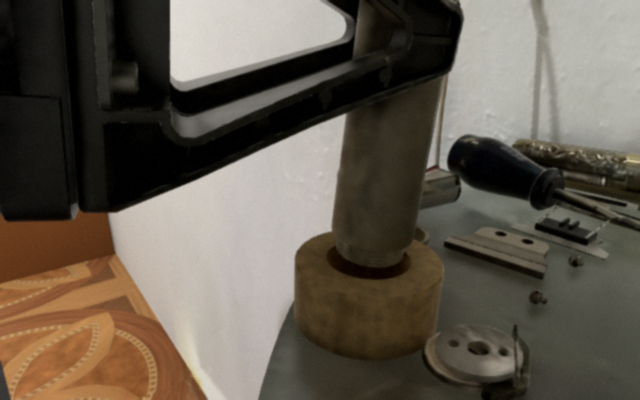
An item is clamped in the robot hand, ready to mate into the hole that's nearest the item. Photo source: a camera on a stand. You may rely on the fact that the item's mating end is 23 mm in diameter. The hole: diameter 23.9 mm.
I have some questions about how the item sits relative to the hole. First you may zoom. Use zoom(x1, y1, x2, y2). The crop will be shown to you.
zoom(280, 20, 550, 290)
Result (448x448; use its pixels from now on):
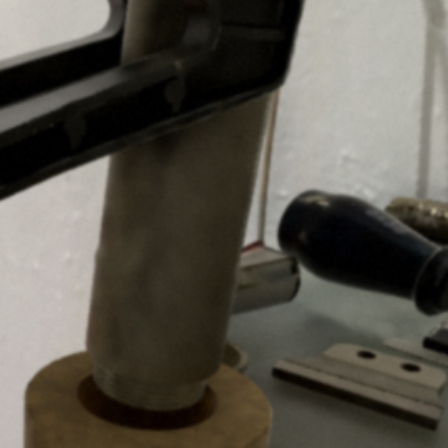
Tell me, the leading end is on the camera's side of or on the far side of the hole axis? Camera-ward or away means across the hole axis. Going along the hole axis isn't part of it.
Far side
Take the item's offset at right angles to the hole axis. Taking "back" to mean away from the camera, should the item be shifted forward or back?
forward
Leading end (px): (147, 383)
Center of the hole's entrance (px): (146, 394)
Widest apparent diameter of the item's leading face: 113 px
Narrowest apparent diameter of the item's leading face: 52 px
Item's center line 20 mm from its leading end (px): (165, 274)
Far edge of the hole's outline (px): (149, 365)
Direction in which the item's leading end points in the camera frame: [-0.10, 0.92, 0.38]
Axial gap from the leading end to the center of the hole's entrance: 1.3 mm
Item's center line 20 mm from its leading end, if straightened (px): (155, 272)
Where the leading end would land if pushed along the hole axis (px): (147, 389)
